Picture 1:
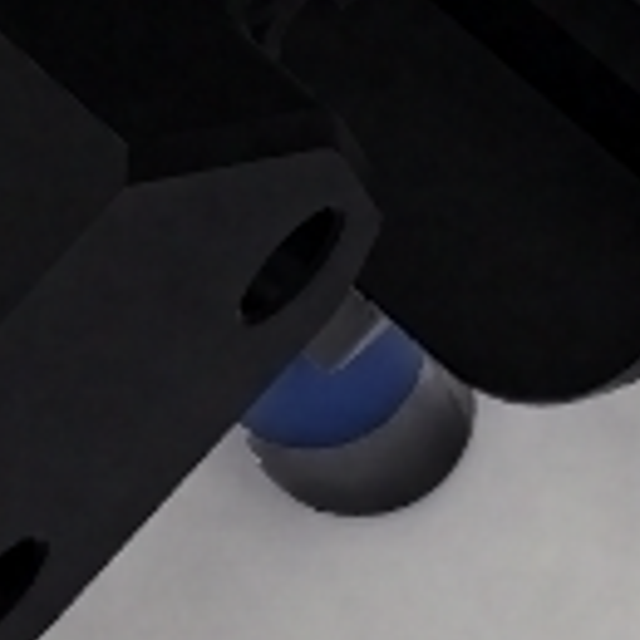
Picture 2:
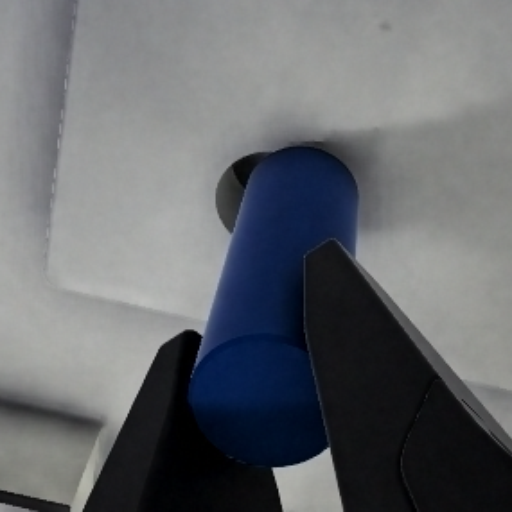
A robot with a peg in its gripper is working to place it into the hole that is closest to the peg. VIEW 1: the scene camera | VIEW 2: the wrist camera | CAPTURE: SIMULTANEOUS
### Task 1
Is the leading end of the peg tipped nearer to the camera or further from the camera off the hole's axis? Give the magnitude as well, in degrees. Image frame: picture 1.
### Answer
1° nearer

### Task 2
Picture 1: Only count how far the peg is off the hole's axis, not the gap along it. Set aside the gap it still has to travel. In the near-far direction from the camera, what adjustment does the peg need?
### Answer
Move it nearer the camera.

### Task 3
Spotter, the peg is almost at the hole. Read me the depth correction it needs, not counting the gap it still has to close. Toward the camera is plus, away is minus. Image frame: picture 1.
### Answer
+4.1 mm

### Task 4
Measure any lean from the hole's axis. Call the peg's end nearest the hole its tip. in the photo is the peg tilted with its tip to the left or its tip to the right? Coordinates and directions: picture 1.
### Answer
right

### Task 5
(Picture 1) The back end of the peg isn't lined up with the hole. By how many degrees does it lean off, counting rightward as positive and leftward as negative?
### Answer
-5°

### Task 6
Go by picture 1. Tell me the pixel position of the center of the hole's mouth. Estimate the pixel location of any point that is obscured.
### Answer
(357, 402)

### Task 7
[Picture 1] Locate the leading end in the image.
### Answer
(314, 341)

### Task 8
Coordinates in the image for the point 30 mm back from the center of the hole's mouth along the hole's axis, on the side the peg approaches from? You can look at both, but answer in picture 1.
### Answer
(354, 284)

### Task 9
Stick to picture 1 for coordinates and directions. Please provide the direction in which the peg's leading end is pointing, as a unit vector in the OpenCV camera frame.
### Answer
[0.07, 0.21, 0.97]

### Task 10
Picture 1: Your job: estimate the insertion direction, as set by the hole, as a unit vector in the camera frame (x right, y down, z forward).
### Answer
[-0.02, 0.20, 0.98]

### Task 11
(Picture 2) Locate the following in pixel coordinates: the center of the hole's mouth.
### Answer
(272, 203)

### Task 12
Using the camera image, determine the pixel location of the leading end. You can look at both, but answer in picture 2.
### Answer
(302, 196)

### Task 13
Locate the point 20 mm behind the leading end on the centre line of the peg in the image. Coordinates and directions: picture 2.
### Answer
(290, 264)

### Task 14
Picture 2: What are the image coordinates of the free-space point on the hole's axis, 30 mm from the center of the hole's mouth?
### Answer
(242, 327)

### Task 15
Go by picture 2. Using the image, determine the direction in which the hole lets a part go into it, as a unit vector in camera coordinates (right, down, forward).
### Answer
[0.08, -0.44, 0.90]

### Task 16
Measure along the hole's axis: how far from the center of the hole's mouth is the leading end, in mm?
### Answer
1.8 mm

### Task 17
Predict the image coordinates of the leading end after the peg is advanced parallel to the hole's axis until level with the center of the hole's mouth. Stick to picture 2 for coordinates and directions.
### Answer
(303, 190)

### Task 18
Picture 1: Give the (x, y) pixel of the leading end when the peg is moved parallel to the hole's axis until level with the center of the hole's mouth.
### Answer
(314, 348)

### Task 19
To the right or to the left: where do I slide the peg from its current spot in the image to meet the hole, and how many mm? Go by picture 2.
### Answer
To the left, 3.9 mm

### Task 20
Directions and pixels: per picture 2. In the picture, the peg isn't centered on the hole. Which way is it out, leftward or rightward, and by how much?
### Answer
Rightward, 3.9 mm
